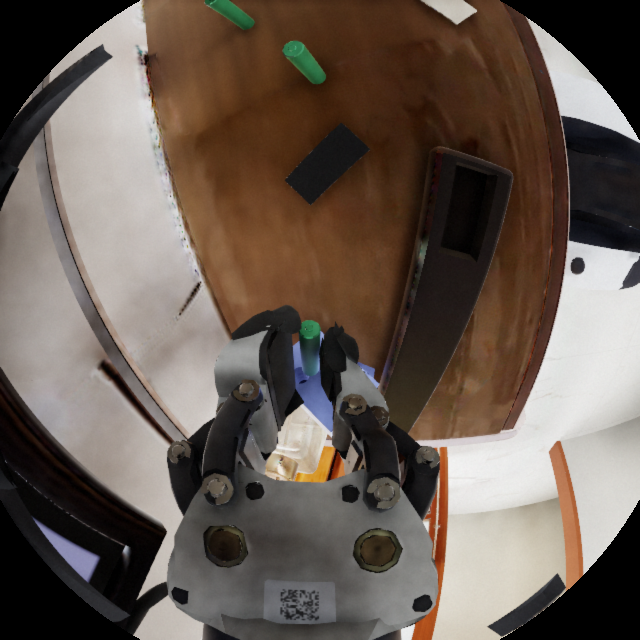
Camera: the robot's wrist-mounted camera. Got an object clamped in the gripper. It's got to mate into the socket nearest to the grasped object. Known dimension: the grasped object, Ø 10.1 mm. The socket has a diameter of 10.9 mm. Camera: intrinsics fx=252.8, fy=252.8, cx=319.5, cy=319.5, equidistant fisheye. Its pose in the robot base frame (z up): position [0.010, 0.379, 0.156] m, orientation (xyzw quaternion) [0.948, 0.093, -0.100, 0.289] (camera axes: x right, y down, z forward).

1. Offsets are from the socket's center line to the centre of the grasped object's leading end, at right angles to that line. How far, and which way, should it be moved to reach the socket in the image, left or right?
7.0 mm left
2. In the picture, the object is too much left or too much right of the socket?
Too much right
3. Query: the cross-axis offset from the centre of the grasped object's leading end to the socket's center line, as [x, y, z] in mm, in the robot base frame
[-5.5, -2.1, 3.8]
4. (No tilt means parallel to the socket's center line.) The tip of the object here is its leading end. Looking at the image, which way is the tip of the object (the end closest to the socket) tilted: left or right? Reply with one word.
left
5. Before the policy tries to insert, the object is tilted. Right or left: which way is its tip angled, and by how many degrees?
Left, 5 degrees
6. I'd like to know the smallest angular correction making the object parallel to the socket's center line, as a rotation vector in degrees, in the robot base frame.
[5, -1, 2]
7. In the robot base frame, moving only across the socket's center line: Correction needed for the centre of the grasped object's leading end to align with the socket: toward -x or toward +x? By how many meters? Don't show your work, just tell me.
-x, 0.0055 m
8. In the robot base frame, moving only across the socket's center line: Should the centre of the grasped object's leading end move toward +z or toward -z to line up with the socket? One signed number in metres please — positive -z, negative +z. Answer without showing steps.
-0.0038
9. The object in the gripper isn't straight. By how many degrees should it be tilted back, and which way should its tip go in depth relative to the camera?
3°, tip away from the camera
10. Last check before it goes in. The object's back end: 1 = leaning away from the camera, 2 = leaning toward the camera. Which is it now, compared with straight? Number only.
1
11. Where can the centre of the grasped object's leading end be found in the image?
(310, 368)
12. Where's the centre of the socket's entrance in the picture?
(300, 375)
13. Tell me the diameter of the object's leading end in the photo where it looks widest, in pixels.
17 px
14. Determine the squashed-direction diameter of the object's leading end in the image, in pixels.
15 px
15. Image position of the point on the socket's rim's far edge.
(298, 367)
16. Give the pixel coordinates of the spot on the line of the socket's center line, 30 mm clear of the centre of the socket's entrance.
(293, 356)
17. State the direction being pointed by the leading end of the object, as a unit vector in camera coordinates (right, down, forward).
[-0.02, 0.58, 0.82]
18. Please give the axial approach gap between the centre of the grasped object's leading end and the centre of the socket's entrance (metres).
0.0042 m
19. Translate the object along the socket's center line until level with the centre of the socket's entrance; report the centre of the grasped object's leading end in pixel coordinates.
(311, 370)
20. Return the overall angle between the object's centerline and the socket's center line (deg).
6°
